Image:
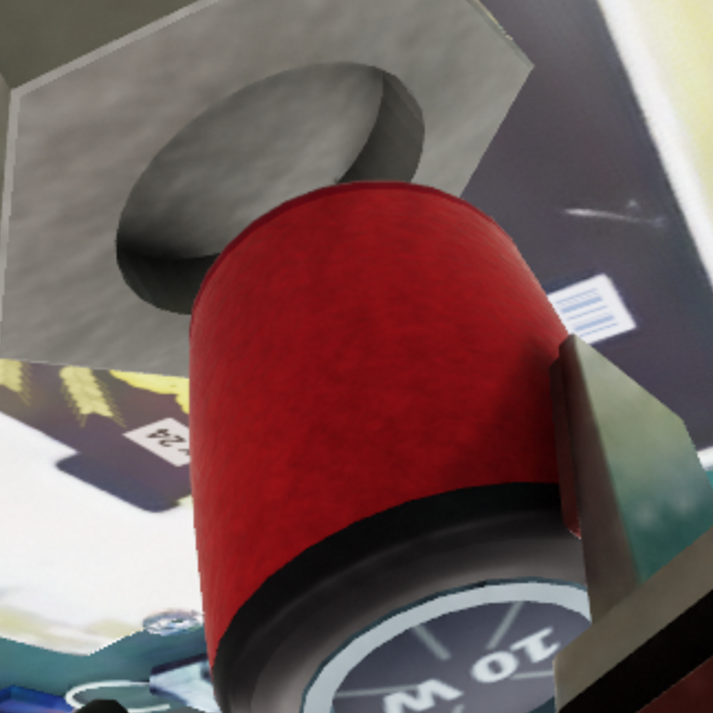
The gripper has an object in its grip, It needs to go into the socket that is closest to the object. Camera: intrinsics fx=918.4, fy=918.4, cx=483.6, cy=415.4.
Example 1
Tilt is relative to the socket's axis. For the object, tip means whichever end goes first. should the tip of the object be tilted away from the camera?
no
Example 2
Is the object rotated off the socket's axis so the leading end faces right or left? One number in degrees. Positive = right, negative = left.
11.4
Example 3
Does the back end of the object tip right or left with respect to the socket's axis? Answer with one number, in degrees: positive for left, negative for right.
11.4
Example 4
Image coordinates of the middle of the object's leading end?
(367, 330)
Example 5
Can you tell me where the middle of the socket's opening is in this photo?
(281, 203)
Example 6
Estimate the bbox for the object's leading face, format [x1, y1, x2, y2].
[190, 176, 528, 450]
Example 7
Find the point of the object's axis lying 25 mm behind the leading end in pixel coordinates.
(389, 406)
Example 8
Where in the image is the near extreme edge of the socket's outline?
(213, 104)
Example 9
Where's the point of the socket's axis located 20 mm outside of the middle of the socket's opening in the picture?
(325, 267)
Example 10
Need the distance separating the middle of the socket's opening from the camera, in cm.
22.3 cm
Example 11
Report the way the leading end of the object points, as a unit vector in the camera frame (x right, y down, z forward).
[-0.26, -0.67, 0.69]
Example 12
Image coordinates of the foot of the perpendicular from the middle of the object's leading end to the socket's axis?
(369, 330)
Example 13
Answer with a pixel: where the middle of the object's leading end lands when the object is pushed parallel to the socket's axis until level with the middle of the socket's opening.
(279, 202)
